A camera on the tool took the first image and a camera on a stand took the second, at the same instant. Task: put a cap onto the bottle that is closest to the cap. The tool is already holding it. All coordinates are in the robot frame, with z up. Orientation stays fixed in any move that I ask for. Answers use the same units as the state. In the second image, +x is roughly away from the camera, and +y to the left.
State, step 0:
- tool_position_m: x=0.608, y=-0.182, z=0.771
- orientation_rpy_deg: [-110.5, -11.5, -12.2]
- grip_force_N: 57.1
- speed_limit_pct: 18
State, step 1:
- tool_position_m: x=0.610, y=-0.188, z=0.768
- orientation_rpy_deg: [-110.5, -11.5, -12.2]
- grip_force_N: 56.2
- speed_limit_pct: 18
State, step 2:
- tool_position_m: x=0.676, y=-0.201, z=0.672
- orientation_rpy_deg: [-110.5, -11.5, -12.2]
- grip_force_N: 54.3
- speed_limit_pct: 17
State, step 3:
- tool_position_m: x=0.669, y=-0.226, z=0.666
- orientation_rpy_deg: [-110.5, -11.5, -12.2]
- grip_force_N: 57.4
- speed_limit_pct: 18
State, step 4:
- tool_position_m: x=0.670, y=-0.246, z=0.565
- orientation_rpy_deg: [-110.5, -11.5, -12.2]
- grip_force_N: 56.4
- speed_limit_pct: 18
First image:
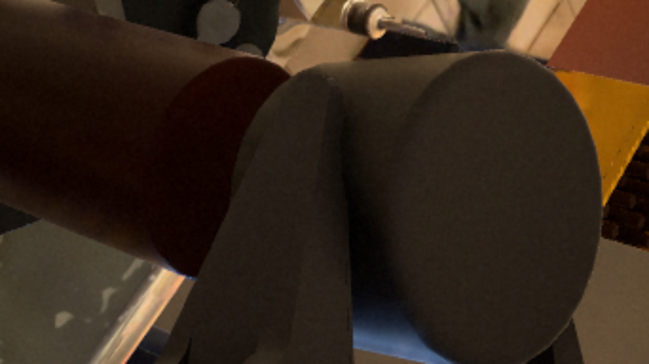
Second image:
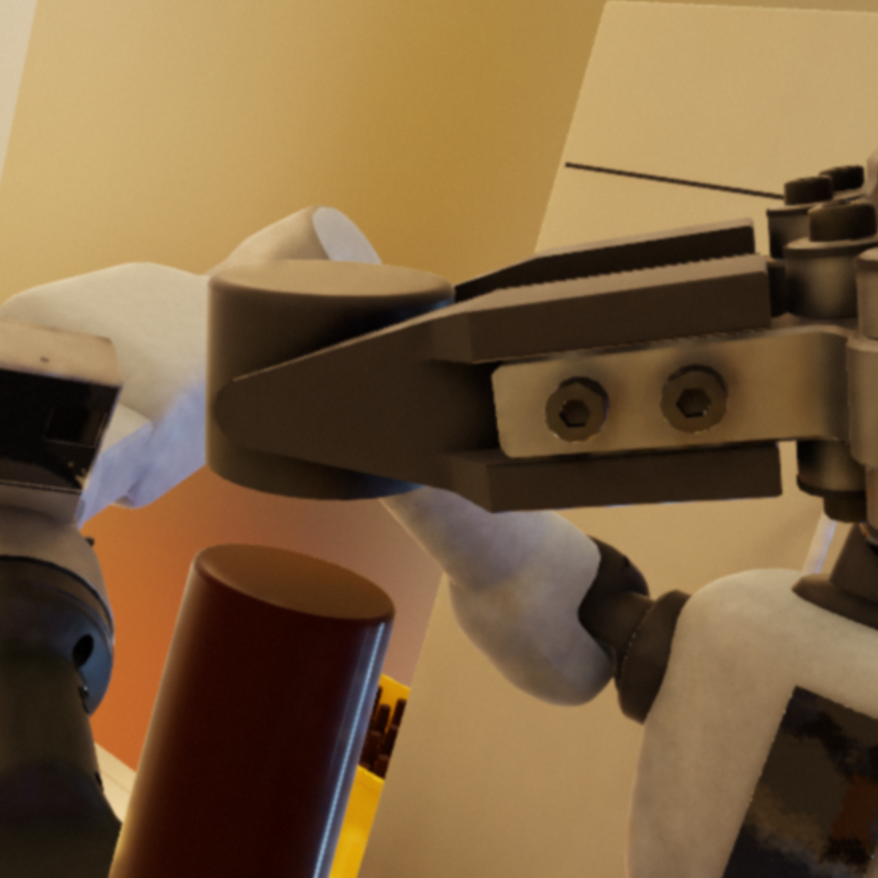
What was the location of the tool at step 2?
x=0.676, y=-0.201, z=0.672

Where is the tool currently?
x=0.670, y=-0.246, z=0.565

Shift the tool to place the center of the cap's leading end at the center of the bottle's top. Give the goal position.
x=0.670, y=-0.247, z=0.548
